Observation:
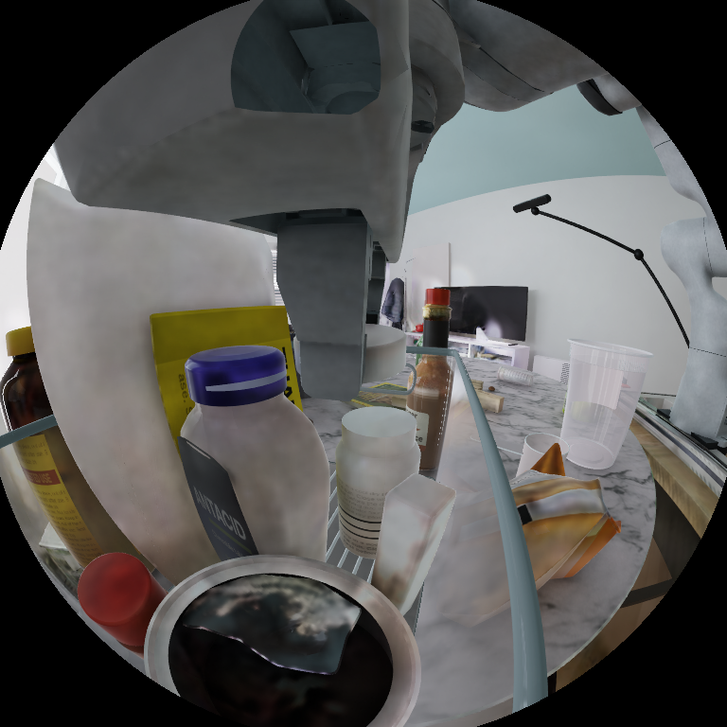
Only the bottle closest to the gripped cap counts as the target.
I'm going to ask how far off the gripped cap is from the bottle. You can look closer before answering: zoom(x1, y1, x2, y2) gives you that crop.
zoom(210, 270, 460, 520)
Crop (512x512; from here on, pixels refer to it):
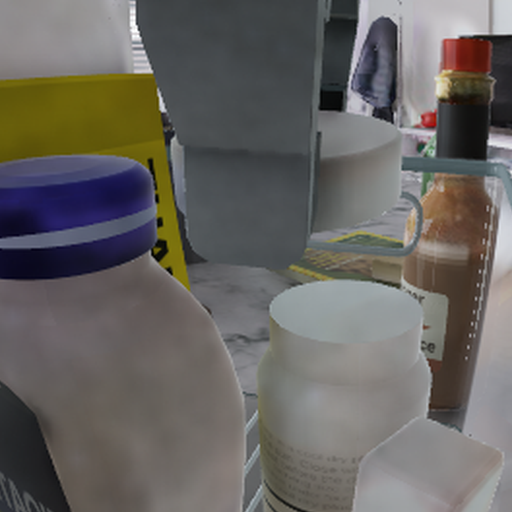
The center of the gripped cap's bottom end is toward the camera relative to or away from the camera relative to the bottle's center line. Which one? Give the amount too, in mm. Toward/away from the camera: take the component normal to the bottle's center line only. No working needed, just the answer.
Toward, 21.1 mm
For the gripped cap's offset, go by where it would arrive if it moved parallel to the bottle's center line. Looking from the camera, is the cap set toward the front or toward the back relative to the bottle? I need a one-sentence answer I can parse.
It is set toward the front.
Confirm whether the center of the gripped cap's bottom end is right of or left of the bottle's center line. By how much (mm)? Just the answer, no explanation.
Left, 14.1 mm
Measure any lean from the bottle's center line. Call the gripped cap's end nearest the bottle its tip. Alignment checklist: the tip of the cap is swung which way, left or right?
right
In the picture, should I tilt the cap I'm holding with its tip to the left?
Yes
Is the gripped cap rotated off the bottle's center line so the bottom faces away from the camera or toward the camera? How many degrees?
Away, 7°
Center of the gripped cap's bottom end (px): [288, 190]
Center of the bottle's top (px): [346, 307]
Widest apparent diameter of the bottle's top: 155 px
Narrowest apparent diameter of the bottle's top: 63 px
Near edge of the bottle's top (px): [350, 343]
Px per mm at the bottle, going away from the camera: 1.5
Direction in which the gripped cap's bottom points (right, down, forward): [0.02, 0.94, 0.33]
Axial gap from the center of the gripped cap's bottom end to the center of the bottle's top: 35.7 mm
